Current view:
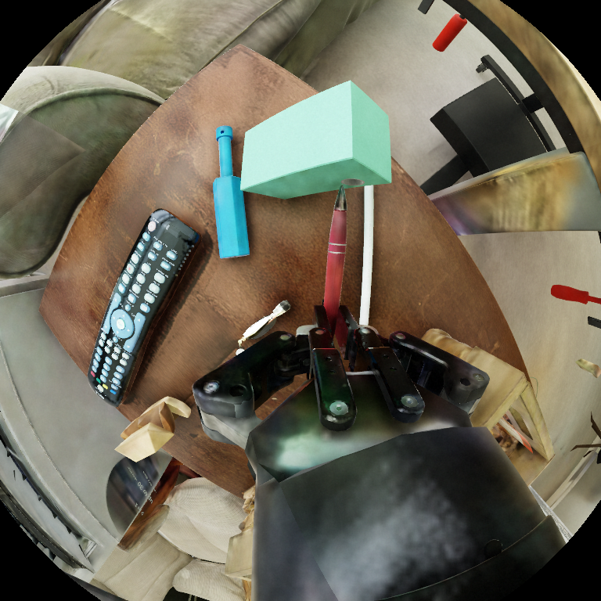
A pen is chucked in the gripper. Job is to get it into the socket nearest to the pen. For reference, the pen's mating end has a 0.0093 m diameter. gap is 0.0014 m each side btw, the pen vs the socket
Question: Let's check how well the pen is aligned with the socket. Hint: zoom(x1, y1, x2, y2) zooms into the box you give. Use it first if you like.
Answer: zoom(300, 140, 400, 240)
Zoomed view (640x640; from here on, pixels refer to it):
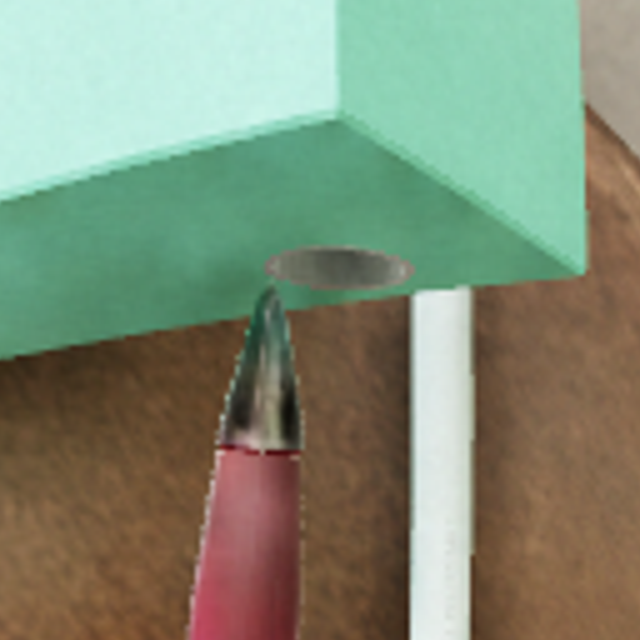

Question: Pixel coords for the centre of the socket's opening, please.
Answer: (338, 269)

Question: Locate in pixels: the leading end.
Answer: (271, 279)

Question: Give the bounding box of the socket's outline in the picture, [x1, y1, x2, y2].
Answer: [272, 248, 404, 287]

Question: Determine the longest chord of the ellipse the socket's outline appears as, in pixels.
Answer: 132 px

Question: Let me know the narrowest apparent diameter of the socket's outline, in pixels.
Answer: 38 px

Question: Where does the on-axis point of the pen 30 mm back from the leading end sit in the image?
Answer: (248, 586)

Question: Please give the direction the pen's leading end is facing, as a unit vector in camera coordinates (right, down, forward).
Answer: [0.05, -0.92, -0.38]

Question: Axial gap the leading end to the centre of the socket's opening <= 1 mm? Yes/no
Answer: Yes

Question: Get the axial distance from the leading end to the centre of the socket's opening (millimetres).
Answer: 0.1 mm

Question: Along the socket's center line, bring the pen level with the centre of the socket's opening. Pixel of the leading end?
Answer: (272, 277)

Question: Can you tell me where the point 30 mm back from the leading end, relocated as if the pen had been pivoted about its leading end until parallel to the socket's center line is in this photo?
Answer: (263, 587)

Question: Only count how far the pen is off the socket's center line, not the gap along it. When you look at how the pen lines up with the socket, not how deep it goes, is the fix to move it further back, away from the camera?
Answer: No

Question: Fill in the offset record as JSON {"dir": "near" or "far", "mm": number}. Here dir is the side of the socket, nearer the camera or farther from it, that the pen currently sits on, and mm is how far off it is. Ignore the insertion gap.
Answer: {"dir": "far", "mm": 3.7}

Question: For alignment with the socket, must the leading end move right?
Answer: Yes

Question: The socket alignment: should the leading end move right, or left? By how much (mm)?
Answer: Right, 6.2 mm

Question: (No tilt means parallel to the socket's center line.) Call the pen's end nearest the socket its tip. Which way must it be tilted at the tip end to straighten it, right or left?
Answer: left

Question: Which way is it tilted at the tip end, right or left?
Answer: right

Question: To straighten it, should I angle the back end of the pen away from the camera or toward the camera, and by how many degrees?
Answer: Toward the camera, 12 degrees

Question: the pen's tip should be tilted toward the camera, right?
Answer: no

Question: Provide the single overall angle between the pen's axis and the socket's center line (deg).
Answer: 12°
